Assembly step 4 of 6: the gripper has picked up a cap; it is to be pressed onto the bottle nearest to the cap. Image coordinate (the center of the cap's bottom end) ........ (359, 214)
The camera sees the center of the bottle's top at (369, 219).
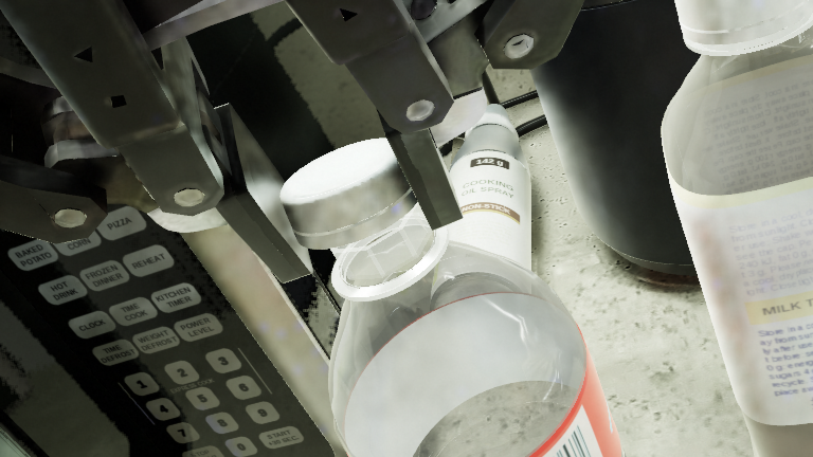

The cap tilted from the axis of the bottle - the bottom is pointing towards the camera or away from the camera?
towards
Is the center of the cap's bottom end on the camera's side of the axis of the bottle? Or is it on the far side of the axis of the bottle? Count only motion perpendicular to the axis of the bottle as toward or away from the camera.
camera's side
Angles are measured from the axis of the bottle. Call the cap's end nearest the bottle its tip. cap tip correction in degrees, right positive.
5
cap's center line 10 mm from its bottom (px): (341, 173)
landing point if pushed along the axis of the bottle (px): (369, 231)
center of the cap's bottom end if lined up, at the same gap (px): (360, 203)
